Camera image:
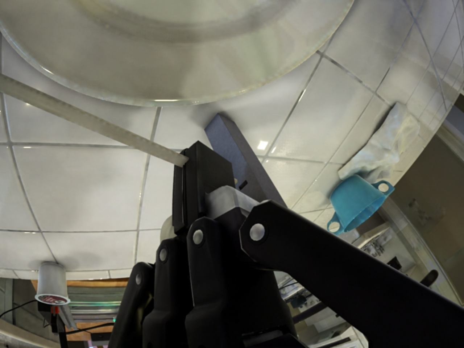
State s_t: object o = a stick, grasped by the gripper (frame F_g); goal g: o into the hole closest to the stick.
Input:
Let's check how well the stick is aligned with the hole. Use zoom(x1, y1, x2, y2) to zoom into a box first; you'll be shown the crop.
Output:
zoom(210, 140, 310, 240)
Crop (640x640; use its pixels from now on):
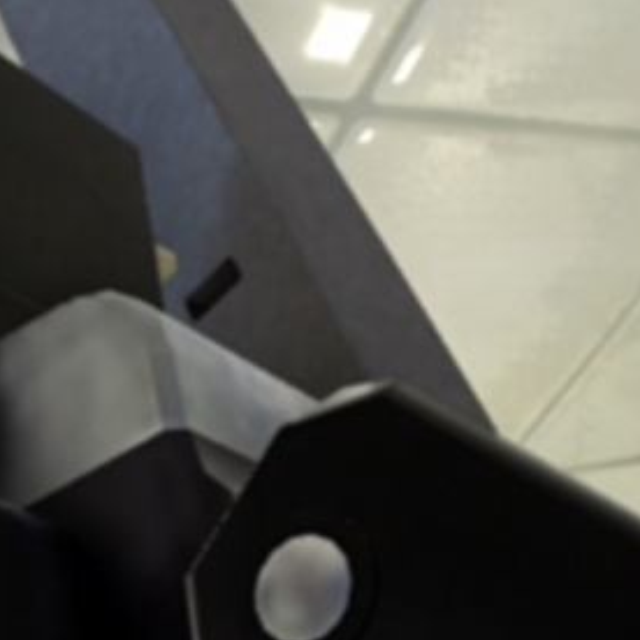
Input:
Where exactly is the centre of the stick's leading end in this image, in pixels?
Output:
(157, 278)
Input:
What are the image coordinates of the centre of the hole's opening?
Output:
(212, 289)
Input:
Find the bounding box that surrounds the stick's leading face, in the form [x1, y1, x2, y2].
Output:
[132, 252, 182, 304]
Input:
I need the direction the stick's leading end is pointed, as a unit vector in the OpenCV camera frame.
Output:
[0.61, 0.28, 0.75]
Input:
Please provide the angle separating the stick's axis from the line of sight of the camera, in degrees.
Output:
40
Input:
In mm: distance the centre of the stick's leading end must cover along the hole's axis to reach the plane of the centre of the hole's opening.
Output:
12.5 mm
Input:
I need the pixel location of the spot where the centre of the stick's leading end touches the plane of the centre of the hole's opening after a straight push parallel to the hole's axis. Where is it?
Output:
(259, 310)
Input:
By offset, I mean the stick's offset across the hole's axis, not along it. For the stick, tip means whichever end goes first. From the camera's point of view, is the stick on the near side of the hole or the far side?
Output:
The near side.
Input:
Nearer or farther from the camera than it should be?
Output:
nearer
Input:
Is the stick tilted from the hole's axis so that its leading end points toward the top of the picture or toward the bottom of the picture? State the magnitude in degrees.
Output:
3° down
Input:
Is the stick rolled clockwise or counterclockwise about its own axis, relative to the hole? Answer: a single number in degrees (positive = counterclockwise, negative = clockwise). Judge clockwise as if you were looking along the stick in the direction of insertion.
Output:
2
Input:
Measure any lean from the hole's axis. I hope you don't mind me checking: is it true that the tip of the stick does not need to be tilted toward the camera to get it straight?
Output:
No
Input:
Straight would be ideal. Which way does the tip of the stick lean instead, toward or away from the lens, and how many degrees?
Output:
Away from the lens, 5°
